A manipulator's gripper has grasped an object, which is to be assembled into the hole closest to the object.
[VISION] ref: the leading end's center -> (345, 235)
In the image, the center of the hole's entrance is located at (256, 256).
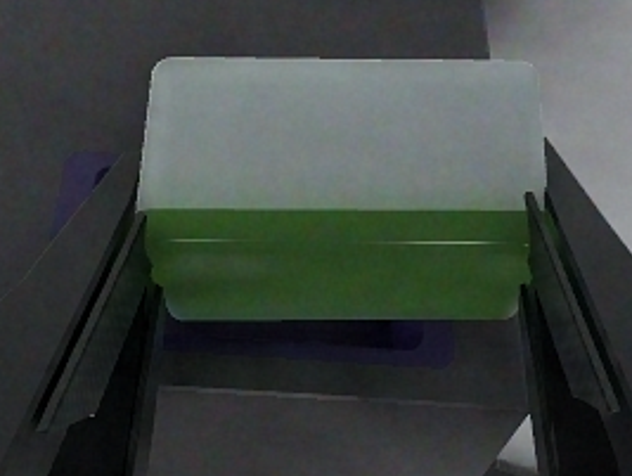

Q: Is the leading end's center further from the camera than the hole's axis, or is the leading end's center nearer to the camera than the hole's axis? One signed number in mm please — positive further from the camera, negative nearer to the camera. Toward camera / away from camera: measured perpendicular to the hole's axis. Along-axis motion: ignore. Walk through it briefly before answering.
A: Leading end at (345, 235), hole at (256, 256)
Gap along the axis ≈ 8.8 mm
Pushed straight in, it lands at (334, 264)
Its miss has a component of 18.6 px further from the camera
Scale that way ≈ 5.67 px/mm
Offset = 18.6 / 5.67 = 3.3 mm
So: 3.3
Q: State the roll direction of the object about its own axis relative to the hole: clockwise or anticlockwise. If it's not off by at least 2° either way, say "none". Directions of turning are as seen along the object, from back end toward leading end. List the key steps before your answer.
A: Across its leading end, its midline runs from (177, 235) to (511, 236)
Matched to the hole, that would run from (177, 235) to (511, 236)
So it's rolled about 0°
So: none
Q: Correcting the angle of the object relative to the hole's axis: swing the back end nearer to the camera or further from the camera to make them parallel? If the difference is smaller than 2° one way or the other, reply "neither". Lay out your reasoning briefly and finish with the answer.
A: If it were straight, the object would be seen about 32° from end-on
It's seen about 17° from end-on
Its back end leans 32 - 17 = 15° nearer to the camera, so its leading end points further from the camera
So: further
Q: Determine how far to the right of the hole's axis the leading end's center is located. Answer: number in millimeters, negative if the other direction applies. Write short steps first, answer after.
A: Leading end at (345, 235), hole at (256, 256)
Gap along the axis ≈ 8.8 mm
Pushed straight in, it lands at (334, 264)
Its miss has a component of 76.0 px to the right
Scale that way ≈ 6.28 px/mm
Offset = 76.0 / 6.28 = 12.1 mm
So: 12.1
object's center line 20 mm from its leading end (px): (345, 192)
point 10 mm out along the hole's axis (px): (266, 223)
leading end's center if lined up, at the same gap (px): (265, 227)
